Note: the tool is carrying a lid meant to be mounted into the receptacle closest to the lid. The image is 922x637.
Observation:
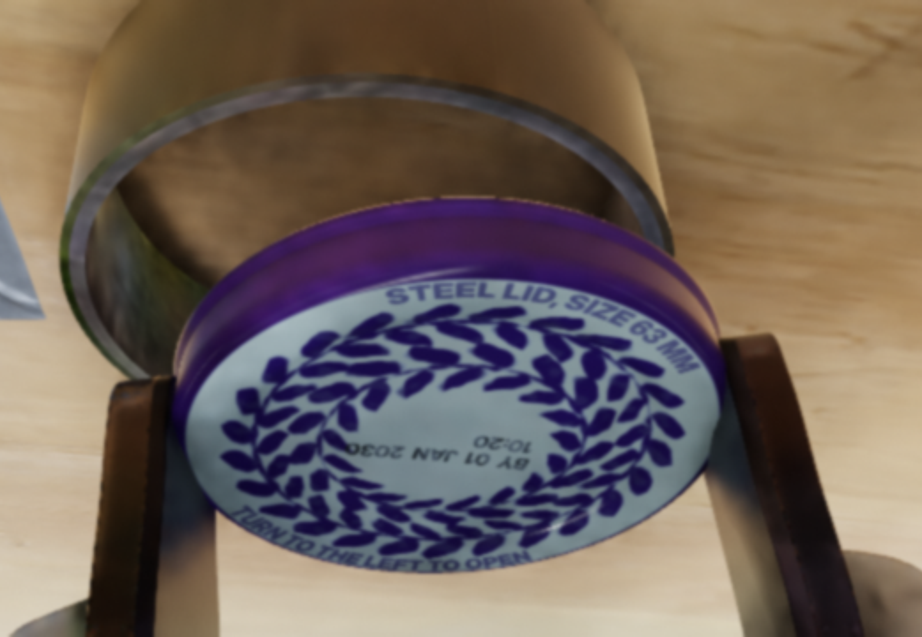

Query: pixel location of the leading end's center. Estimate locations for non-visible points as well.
(448,390)

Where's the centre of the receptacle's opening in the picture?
(371,305)

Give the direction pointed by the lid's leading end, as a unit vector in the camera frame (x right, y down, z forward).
[-0.04, -0.77, 0.64]

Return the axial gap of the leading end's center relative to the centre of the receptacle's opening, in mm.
17.3 mm

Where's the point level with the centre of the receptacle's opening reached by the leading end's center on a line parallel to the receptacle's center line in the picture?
(443,279)

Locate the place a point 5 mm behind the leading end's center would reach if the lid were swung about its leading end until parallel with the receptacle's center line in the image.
(449,425)

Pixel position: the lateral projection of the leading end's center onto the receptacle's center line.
(370,414)

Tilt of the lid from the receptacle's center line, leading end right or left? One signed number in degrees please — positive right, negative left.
-1

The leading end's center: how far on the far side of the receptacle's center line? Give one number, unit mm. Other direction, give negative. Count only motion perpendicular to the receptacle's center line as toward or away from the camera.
-5.6

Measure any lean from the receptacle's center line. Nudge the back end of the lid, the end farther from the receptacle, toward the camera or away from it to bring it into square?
Away from it
